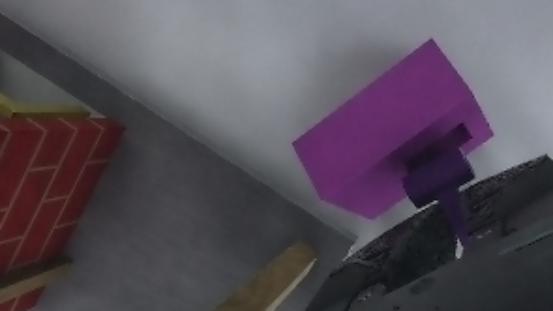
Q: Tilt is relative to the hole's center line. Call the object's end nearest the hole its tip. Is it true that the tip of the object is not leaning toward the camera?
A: No
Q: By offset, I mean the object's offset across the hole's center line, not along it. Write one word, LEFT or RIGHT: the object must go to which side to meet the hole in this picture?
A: RIGHT
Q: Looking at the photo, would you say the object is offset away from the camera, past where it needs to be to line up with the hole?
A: No
